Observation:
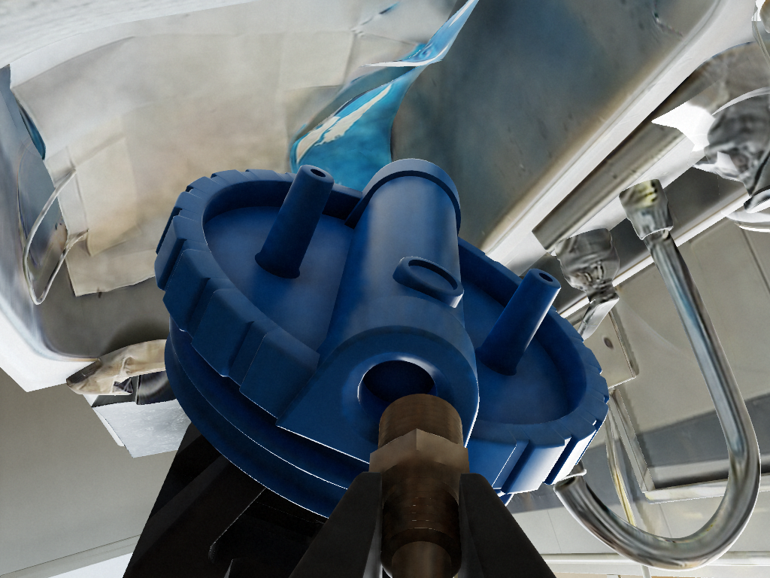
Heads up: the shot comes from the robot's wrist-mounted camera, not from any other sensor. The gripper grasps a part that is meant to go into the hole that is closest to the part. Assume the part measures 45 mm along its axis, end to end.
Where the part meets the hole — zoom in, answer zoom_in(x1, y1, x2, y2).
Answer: zoom_in(220, 218, 580, 578)
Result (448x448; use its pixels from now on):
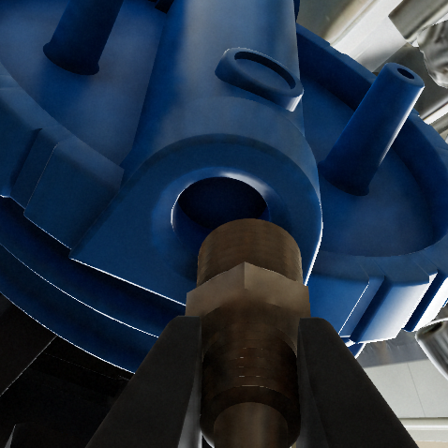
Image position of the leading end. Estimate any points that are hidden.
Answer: (249,257)
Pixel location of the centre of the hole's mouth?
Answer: (220,228)
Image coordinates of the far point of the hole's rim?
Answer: (218,281)
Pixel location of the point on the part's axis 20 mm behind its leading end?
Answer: (250,366)
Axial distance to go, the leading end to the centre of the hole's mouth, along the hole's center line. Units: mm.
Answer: 7.2 mm
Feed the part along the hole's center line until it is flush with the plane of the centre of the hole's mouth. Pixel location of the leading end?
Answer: (250,228)
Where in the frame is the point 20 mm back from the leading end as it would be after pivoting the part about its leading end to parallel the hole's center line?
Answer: (247,357)
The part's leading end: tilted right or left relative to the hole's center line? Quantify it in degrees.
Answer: Left, 1°
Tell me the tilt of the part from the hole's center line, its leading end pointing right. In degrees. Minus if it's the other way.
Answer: -1
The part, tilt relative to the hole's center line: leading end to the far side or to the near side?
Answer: Near side
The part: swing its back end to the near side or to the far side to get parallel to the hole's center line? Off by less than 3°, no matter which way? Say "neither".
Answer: Near side
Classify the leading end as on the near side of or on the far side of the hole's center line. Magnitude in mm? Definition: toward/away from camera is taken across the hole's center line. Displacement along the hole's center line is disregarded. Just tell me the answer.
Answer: Near side, 0.2 mm
